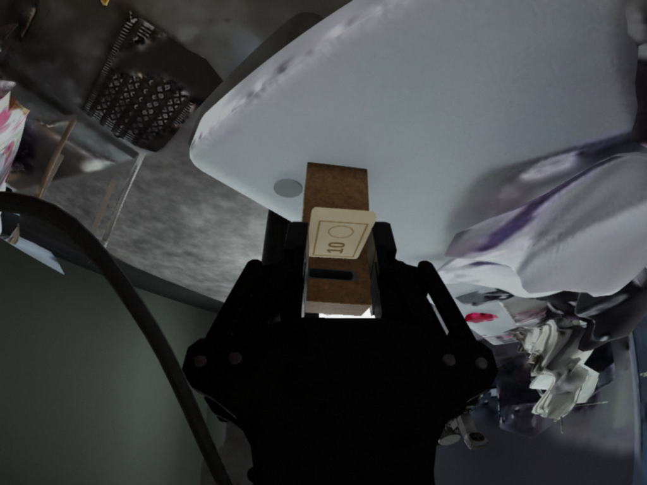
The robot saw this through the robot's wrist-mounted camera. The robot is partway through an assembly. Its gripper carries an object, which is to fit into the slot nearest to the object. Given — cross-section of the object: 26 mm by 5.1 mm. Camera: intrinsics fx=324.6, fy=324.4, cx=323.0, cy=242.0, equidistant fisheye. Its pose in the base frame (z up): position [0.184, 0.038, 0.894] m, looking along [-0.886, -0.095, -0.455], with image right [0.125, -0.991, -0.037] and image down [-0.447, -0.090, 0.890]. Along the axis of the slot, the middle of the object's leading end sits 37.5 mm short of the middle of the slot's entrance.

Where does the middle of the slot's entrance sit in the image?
(331, 274)
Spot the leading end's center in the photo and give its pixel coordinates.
(332, 254)
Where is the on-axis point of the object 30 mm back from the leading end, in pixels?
(341, 222)
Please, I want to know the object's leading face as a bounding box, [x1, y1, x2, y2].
[305, 248, 357, 260]
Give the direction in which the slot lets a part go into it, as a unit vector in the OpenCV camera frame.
[-0.13, 0.45, 0.89]
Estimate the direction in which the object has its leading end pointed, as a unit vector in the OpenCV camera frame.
[-0.11, 0.46, 0.88]
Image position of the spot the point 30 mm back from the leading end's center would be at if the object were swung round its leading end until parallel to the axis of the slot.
(342, 224)
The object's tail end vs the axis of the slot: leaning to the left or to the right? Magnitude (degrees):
left, 1.1°
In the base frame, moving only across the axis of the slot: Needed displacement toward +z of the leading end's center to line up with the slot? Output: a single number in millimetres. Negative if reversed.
-4
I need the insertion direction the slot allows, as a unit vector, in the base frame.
[-1.00, 0.00, 0.00]
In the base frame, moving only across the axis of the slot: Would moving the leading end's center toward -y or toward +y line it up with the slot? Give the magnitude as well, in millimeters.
-y, 5 mm
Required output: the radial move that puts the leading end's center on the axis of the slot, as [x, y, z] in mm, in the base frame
[0.0, -5.0, -4.3]
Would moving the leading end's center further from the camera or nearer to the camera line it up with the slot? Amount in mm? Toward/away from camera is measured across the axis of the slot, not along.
further, 6 mm
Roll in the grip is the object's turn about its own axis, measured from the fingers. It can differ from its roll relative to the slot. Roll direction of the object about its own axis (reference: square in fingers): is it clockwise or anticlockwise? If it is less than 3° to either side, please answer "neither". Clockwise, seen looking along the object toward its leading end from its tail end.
neither
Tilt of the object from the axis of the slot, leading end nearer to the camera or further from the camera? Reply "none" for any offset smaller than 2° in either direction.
none
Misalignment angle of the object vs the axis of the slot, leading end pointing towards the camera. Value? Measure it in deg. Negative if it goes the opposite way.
+0.6
